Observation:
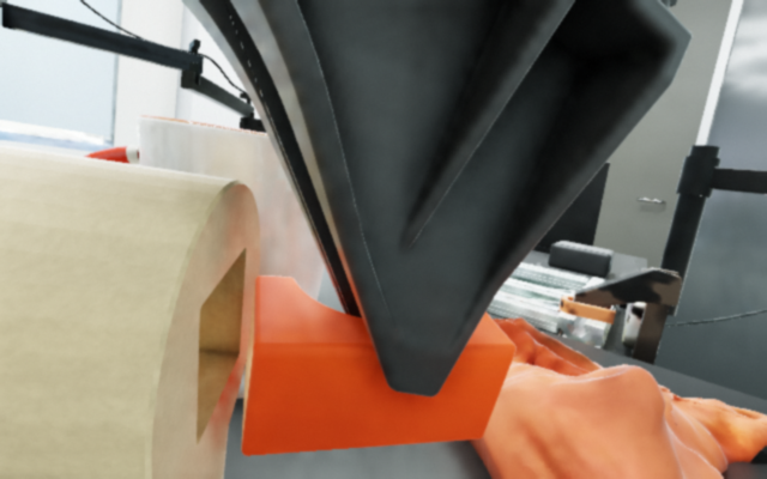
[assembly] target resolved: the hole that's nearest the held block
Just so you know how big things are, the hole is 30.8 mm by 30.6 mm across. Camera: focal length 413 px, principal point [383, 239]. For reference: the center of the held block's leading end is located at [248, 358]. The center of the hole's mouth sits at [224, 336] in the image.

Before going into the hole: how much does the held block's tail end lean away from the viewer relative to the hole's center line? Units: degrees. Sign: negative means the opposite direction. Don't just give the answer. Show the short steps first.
If it were straight, the held block would be seen about 81° from end-on
It's seen about 92° from end-on
Its tail end leans 92 - 81 = 11° away from the viewer, so its leading end points toward the viewer
Answer: +11

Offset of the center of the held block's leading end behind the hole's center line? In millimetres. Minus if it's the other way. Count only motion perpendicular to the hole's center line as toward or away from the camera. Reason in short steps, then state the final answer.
Leading end at [248, 358], hole at [224, 336]
Gap along the axis ≈ 4.7 mm
Pushed straight in, it lands at [227, 356]
Its miss has a component of 7.8 px away from the viewer
Scale that way ≈ 1.0 px/mm
Offset = 7.8 / 1.0 = 7.8 mm
Answer: +7.8

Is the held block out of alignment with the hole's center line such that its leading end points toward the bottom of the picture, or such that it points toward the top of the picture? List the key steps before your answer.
Leading end at [248, 358]
50 mm back along its center line: [442, 358]
If it were straight, that would be at [456, 380]
The difference has a component of 20.5 px toward the top of the picture
At about 4.04 px/mm, that's 20.5 / 4.04 = 5.1 mm
Its tail end leans asin(5.1 / 50) = 6° that way, so its leading end points toward the bottom of the picture
Answer: Down
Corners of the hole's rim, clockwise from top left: [246, 245], [239, 354], [196, 448], [199, 308]
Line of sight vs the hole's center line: 77°
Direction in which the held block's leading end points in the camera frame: [-0.94, -0.09, -0.32]
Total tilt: 13°
